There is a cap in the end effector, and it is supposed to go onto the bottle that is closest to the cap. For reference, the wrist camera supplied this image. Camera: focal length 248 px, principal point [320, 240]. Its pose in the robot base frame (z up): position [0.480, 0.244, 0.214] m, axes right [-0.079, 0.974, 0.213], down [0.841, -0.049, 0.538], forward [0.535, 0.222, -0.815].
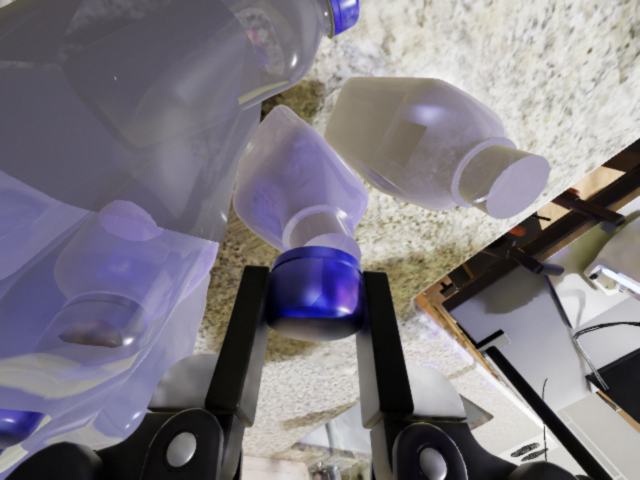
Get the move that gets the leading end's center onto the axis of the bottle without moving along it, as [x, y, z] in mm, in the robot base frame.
[2.3, 6.4, 0.0]
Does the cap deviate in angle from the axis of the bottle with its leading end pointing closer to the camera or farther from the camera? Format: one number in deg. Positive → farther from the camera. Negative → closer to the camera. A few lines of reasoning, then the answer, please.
Leading end at [316, 272]
10 mm back along its center line: [315, 300]
If it were straight, that would be at [323, 293]
The difference has a component of 5.3 px farther from the camera
At about 2.21 px/mm, that's 5.3 / 2.21 = 2.4 mm
Its back end leans asin(2.4 / 10) = 14° that way, so its leading end points closer to the camera
Final answer: -14
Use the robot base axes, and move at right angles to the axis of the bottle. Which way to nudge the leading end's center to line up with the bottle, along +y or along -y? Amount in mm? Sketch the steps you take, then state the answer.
Move right ≈ 5.3 mm, along [-0.34, 0.94, 0.00]
Move farther from the camera ≈ 4.4 mm, along [0.94, 0.34, 0.00]
y: 5.3 × 0.94 + 4.4 × 0.34 = 6.5 mm
Final answer: 6.5 mm +y
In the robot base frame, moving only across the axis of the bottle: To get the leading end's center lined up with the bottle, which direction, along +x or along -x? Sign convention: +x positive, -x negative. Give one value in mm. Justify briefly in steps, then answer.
Move right ≈ 5.3 mm, along [-0.34, 0.94, 0.00]
Move farther from the camera ≈ 4.4 mm, along [0.94, 0.34, 0.00]
x: 5.3 × -0.34 + 4.4 × 0.94 = 2.3 mm
Final answer: 2.3
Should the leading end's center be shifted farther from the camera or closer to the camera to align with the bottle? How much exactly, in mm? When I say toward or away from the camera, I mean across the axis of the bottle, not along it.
4.4 mm farther
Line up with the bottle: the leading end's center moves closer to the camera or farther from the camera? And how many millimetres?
4.4 mm farther
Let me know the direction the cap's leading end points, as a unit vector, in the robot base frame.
[-0.33, 0.20, -0.92]
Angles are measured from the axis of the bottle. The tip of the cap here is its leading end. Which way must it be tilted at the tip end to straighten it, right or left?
left
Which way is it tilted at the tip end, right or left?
right
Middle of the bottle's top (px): [328, 262]
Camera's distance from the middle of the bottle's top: 9.4 cm
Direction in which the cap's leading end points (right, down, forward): [0.03, -0.78, 0.62]
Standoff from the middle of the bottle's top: 8.1 mm
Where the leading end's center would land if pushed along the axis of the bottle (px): [312, 258]
